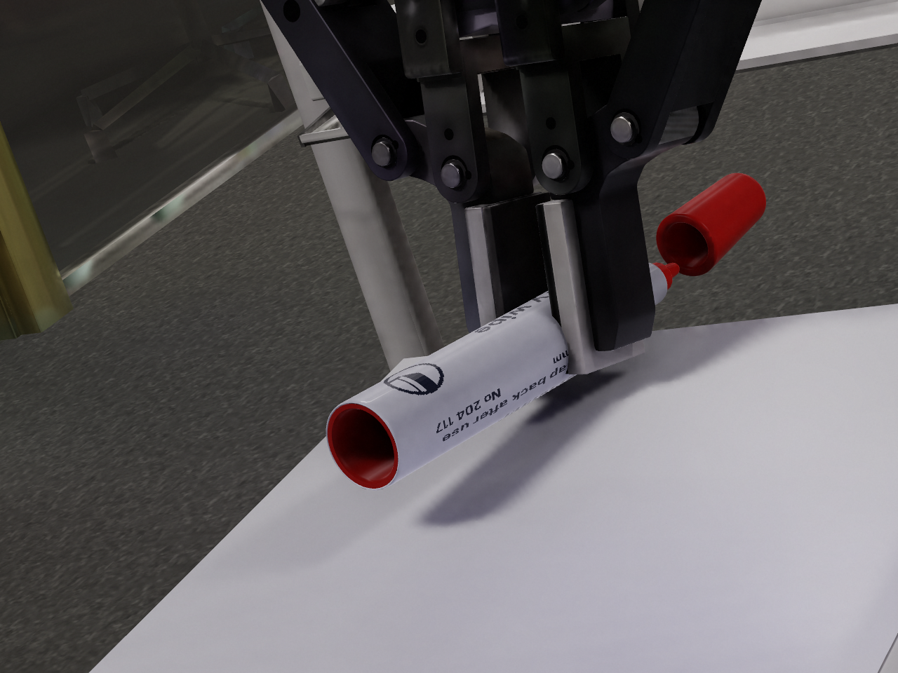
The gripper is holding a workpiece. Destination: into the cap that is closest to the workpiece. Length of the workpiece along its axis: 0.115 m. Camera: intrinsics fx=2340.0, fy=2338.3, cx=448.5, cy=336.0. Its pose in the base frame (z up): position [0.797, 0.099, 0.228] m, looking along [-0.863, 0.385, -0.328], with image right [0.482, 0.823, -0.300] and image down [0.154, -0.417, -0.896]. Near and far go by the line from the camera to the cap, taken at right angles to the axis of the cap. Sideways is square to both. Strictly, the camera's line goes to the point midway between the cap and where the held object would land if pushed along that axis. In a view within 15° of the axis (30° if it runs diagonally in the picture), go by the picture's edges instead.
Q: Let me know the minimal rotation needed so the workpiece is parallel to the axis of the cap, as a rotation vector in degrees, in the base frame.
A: [7, 3, 1]
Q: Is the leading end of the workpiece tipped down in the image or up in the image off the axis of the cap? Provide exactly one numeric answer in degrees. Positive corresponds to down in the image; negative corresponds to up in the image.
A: 7
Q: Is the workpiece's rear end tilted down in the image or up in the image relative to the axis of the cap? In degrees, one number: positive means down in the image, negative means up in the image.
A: -7
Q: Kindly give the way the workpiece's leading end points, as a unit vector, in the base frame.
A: [-0.38, 0.92, -0.13]
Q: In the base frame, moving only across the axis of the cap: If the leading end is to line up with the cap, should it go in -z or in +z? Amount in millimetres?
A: +z, 2.6 mm
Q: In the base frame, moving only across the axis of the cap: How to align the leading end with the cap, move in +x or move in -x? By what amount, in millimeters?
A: -x, 0.5 mm
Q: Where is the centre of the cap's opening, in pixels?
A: [684, 246]
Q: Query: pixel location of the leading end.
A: [678, 265]
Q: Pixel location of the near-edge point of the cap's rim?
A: [699, 233]
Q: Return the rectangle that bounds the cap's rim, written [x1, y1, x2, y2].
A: [662, 223, 706, 268]
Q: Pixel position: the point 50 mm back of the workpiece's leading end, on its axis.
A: [553, 337]
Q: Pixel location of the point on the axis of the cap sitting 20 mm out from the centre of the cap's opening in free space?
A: [641, 283]
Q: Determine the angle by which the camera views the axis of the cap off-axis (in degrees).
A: 40 deg
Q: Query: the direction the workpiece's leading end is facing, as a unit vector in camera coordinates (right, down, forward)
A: [0.61, -0.33, 0.72]
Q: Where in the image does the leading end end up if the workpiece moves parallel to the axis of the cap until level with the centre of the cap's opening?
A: [689, 256]
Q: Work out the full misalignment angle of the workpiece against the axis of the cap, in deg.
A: 7 deg
